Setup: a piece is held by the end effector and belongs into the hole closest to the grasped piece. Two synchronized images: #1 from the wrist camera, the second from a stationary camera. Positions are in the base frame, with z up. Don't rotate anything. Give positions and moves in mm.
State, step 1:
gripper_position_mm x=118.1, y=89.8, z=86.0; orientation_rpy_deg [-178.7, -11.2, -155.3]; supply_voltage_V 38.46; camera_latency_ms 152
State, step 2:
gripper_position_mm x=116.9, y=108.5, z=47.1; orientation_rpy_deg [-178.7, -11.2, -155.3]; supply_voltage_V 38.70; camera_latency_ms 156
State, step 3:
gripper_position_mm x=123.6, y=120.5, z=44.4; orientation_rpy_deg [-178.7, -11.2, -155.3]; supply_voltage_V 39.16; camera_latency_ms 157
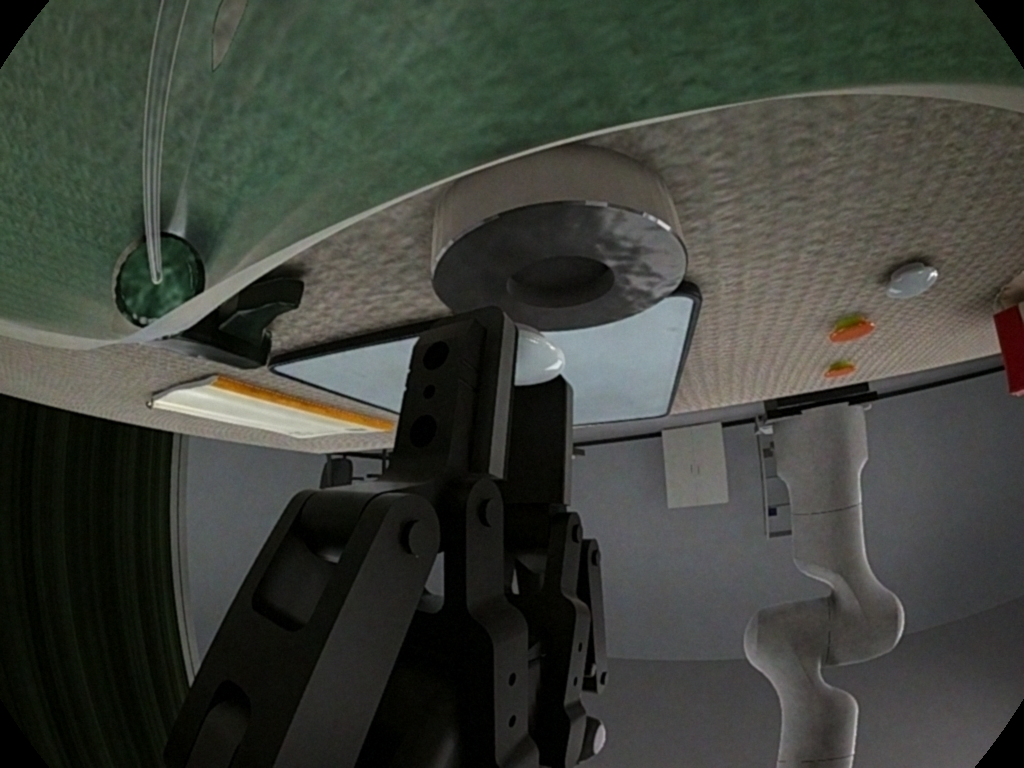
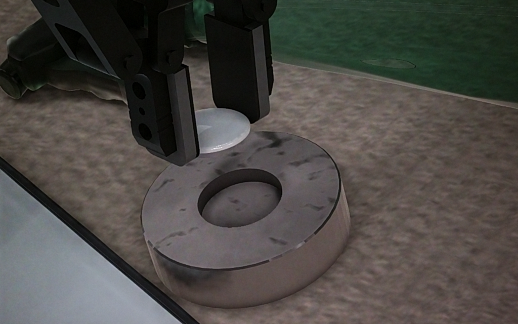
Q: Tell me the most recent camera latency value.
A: 157 ms

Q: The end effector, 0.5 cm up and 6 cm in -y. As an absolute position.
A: x=123.6, y=60.5, z=49.4

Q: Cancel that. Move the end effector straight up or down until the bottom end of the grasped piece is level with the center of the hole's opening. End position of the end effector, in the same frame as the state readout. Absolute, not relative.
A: x=123.6, y=120.5, z=29.1

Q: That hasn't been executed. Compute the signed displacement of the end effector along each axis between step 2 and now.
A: x=6.7, y=12.0, z=-2.7
